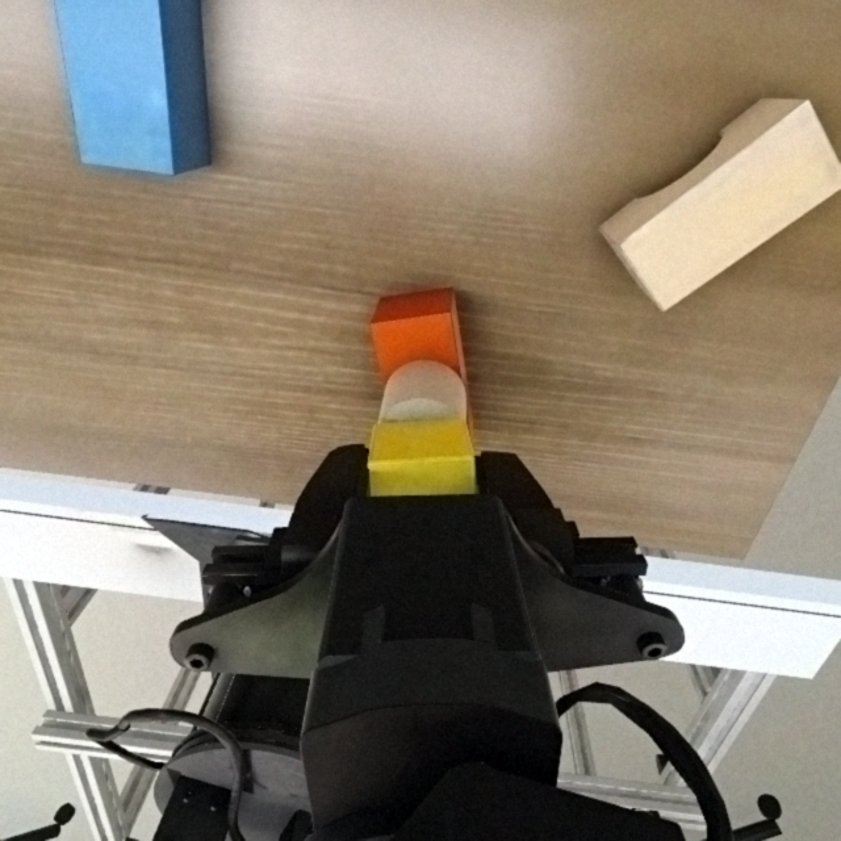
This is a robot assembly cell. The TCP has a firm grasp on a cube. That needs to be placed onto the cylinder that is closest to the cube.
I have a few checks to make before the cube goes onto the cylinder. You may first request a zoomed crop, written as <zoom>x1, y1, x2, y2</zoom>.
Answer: <zoom>290, 330, 500, 540</zoom>
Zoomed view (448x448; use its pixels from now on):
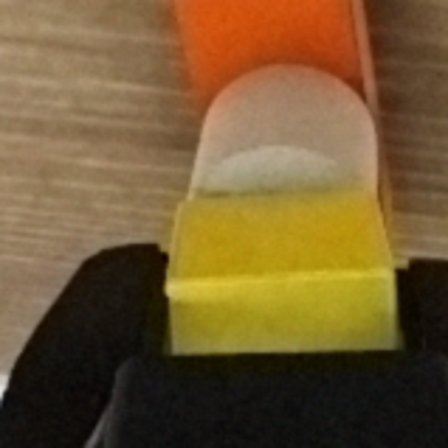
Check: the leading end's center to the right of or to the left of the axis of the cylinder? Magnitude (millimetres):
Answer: 1.2 mm right
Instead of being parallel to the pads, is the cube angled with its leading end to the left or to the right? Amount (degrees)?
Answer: 0°
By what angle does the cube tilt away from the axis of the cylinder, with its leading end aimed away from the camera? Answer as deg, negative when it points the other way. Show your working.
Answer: Leading end at x=281, y=282
20 mm back along its center line: x=283, y=344
If it were straight, that would be at x=273, y=364
The difference has a component of 19.4 px nearer to the camera
At about 5.81 px/mm, that's 19.4 / 5.81 = 3.3 mm
Its tail end leans asin(3.3 / 20) = 9° that way, so its leading end points further from the camera
=> 9
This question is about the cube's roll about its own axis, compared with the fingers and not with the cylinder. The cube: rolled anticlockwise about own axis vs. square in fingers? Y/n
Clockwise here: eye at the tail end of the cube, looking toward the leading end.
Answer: Yes
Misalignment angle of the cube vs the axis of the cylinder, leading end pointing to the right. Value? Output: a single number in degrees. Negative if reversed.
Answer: -3
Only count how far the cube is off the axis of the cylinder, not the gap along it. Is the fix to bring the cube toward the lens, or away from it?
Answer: Toward the lens, 6.2 mm.
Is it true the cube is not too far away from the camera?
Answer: No
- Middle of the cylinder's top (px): x=279, y=233
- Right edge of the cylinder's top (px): x=377, y=243
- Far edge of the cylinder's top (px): x=271, y=313
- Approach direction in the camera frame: [0.06, -0.50, 0.87]
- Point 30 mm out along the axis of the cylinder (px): x=266, y=353
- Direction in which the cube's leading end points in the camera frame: [-0.01, -0.35, 0.94]
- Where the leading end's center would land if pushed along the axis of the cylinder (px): x=283, y=267
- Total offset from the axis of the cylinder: 6.3 mm
